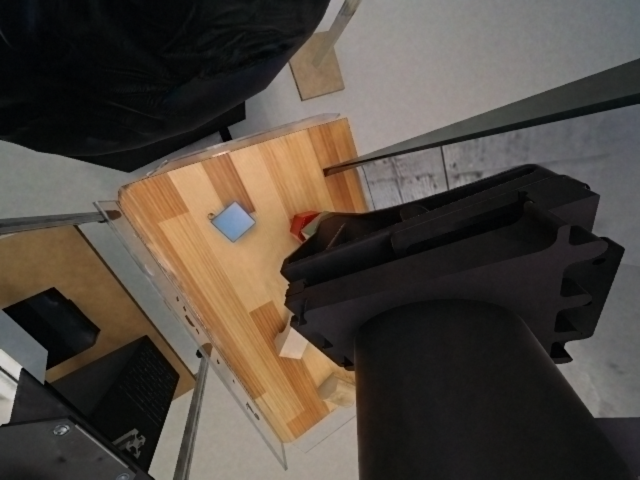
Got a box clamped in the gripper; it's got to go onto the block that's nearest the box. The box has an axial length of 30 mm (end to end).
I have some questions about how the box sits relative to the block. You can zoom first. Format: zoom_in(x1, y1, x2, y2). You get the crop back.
zoom_in(260, 160, 370, 270)
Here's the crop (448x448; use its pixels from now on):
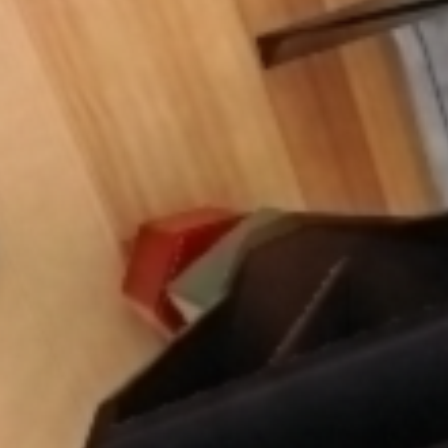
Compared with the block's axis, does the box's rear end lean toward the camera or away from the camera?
away
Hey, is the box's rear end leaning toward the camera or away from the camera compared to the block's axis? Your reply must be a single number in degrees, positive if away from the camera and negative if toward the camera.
10
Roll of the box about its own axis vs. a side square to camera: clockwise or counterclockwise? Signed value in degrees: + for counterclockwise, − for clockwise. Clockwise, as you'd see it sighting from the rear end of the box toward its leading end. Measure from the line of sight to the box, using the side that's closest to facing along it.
-30
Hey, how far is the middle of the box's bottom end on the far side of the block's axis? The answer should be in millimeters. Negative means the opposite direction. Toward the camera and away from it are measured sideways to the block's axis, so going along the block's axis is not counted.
-11
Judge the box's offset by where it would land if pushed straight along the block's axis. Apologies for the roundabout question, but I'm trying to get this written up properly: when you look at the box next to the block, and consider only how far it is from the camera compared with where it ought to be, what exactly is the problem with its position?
It's too close to the camera
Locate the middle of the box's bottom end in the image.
(245, 295)
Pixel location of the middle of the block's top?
(233, 291)
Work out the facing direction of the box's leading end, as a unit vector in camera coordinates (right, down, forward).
[-0.51, -0.24, 0.83]
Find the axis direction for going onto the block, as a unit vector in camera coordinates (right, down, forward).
[-0.37, -0.17, 0.91]
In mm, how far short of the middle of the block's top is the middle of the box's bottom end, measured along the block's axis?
Can't tell exactly from this far: about 20 to 42 mm. A closer look would help.
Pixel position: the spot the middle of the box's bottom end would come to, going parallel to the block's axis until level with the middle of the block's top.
(197, 277)
